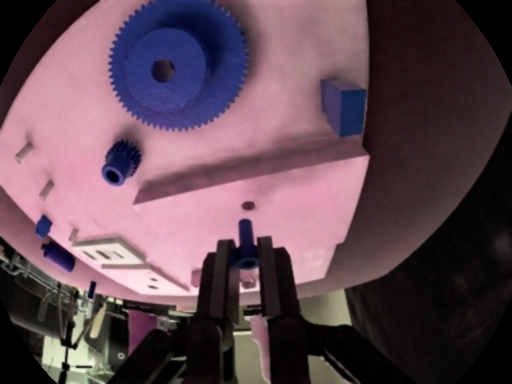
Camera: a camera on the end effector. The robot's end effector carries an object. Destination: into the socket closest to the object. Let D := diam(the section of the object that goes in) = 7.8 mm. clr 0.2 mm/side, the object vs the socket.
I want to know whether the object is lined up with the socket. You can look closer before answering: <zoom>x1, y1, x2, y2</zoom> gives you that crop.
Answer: <zoom>190, 170, 300, 280</zoom>
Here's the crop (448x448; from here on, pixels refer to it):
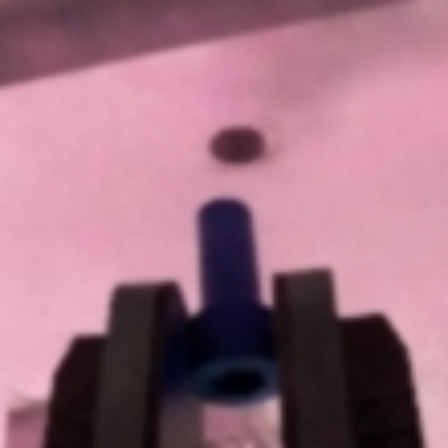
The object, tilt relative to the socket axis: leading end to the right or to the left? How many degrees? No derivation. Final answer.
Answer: 1° left
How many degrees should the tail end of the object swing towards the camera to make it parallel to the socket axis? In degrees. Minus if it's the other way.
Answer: -7
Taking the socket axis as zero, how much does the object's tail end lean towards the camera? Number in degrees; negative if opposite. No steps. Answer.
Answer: 7
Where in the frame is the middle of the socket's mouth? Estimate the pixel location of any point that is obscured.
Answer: (238, 147)
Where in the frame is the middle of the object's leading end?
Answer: (224, 215)
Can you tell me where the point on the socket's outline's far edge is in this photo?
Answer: (239, 164)
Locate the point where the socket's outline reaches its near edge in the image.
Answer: (237, 128)
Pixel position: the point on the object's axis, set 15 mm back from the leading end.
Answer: (231, 303)
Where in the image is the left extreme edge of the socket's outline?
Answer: (209, 149)
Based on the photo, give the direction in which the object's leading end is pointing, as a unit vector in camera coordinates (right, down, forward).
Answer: [-0.10, -0.62, 0.78]
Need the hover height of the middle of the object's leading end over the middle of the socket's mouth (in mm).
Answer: 12.2
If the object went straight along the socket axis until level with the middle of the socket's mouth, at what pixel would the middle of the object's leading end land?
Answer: (220, 147)
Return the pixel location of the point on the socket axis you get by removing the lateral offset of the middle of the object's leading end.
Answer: (244, 214)
